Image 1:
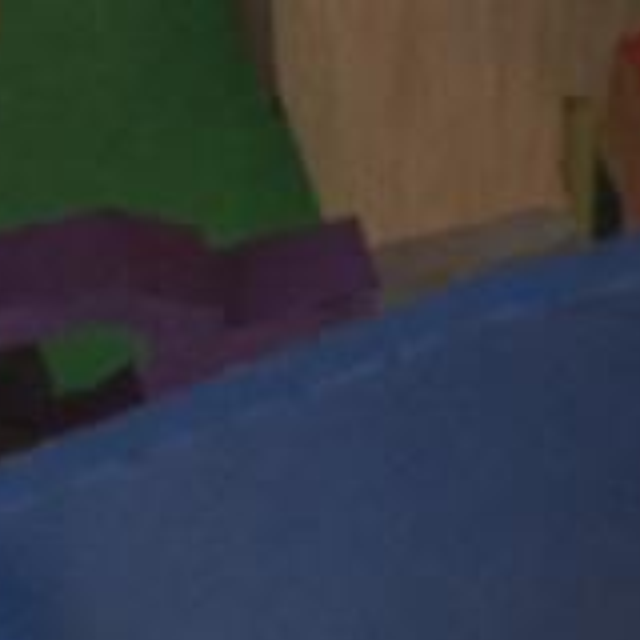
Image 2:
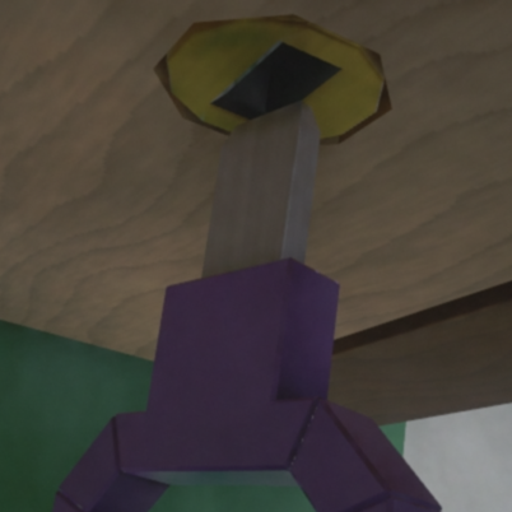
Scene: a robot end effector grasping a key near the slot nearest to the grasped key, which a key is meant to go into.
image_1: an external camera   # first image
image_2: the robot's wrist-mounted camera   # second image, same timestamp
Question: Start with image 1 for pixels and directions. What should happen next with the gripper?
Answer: Turn the key 16 deg anticlockwise, as seen from its rear end. Then push it straight in.
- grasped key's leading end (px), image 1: [573, 244]
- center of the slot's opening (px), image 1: [605, 231]
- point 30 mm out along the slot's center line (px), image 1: [187, 333]
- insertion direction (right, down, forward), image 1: [0.96, -0.25, 0.10]
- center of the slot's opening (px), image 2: [272, 87]
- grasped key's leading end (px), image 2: [273, 114]
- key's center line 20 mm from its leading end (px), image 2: [241, 340]
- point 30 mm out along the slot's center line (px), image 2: [218, 433]
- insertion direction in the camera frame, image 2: [0.16, -0.96, 0.24]
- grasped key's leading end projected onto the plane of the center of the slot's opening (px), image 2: [276, 89]
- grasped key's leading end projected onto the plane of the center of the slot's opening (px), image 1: [607, 235]
